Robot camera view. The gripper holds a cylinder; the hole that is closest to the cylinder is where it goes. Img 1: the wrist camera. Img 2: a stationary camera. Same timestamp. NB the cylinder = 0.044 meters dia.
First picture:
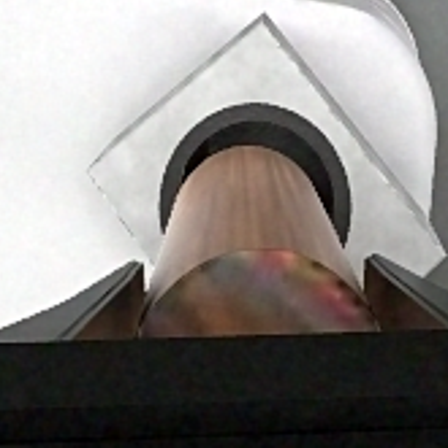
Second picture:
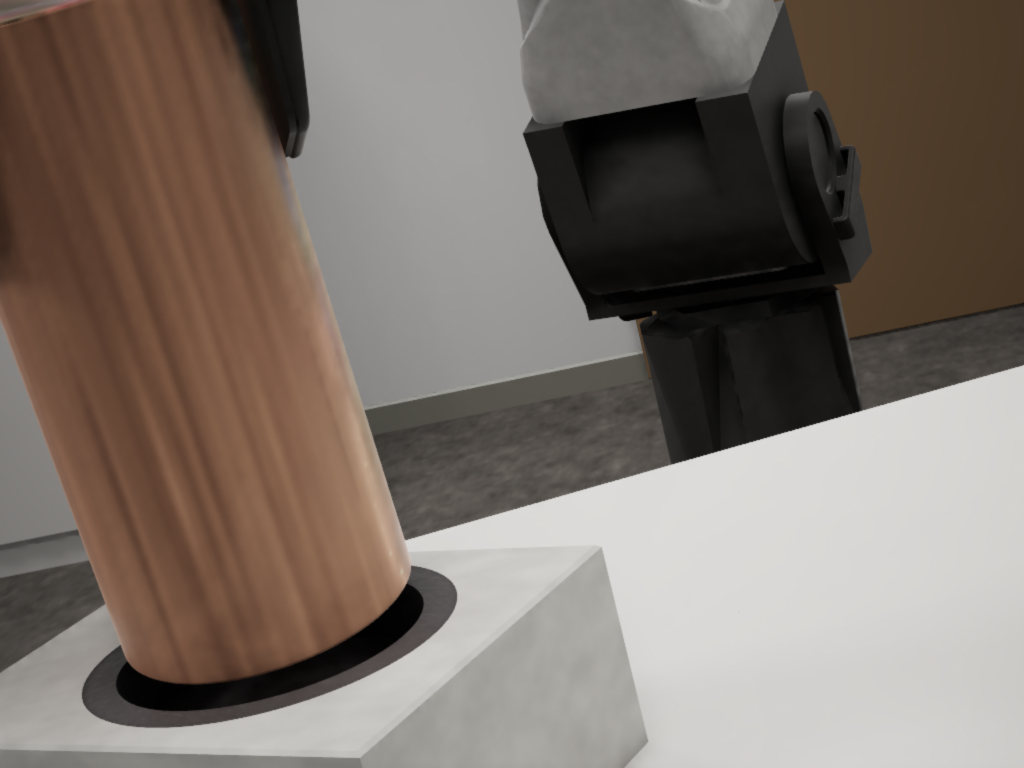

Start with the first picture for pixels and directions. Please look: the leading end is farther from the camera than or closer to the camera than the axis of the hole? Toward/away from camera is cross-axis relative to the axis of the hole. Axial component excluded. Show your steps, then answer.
The first picture: leading end at (247, 230), hole at (255, 204)
The second picture: leading end at (268, 604), hole at (270, 640)
Let g be the gap along the axis, d the offset away from the first picture's camera, and s the offset to the right in the first picture
s ≈ -1.4 mm
In the first picture it looks 6.5 mm out along the axis: 0.33 g + 0.95 d + 0.01 s = 6.5
In the second picture it looks 5.1 mm out along the axis: 0.95 g + 0.33 d - 0.02 s = 5.1
Solving: g = 3.4 mm, d = 5.7 mm
So: farther

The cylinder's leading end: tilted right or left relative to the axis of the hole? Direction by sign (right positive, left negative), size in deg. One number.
-3

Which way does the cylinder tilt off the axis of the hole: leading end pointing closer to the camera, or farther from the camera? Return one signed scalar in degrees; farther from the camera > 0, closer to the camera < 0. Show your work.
If it were straight, the cylinder would be seen about 21° from end-on
It's seen about 15° from end-on
Its rear end leans 21 - 15 = 6° closer to the camera, so its leading end points farther from the camera
So: 6

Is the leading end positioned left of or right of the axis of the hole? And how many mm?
left, 1.4 mm
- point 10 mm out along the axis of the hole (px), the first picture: (253, 218)
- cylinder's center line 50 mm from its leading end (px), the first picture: (251, 297)
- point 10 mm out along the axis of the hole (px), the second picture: (252, 576)
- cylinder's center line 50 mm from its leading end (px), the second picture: (162, 295)
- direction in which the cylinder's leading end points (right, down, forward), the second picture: [0.25, 0.90, 0.36]
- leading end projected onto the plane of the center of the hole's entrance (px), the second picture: (274, 625)
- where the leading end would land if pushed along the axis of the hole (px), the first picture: (247, 225)
